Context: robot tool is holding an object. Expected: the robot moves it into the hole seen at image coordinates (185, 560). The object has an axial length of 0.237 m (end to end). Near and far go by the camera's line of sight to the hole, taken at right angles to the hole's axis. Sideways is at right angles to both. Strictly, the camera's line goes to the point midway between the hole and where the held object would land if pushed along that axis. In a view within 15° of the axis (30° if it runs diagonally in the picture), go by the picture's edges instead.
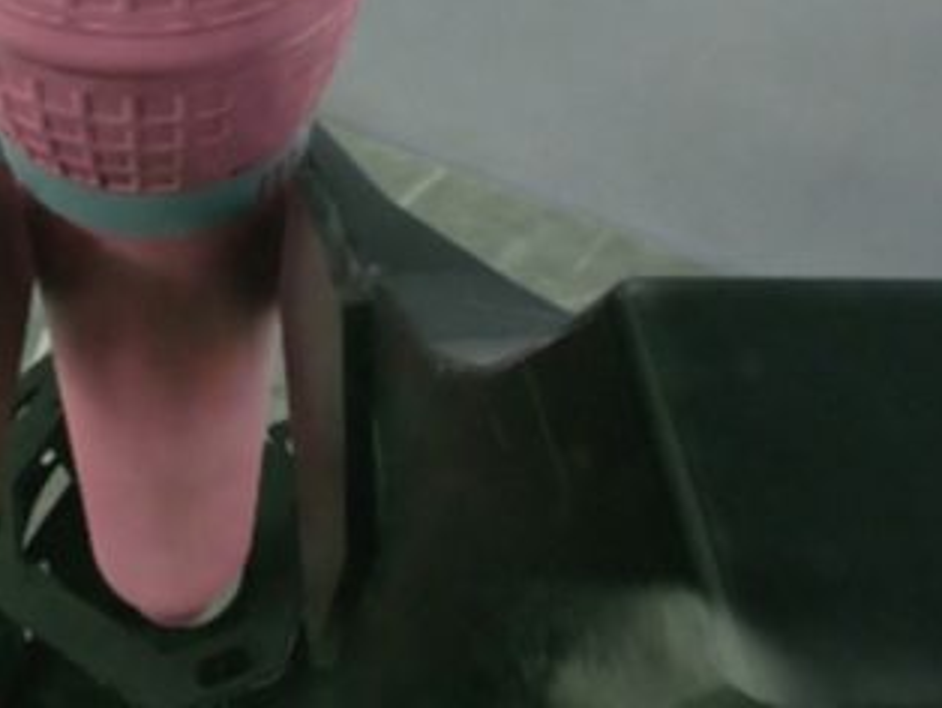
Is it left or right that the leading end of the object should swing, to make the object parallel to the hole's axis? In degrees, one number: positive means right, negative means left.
7

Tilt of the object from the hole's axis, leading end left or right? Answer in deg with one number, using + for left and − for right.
7

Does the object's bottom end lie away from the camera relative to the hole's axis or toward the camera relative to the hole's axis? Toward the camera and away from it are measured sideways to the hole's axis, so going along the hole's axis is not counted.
Toward

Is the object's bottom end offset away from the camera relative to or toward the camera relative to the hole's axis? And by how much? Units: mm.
Toward, 12 mm
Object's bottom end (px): (174, 587)
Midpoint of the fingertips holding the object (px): (163, 102)
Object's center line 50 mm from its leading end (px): (171, 499)
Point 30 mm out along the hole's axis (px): (166, 515)
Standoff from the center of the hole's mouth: 23 mm
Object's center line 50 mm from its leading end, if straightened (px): (135, 503)
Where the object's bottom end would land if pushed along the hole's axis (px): (189, 619)
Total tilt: 8°
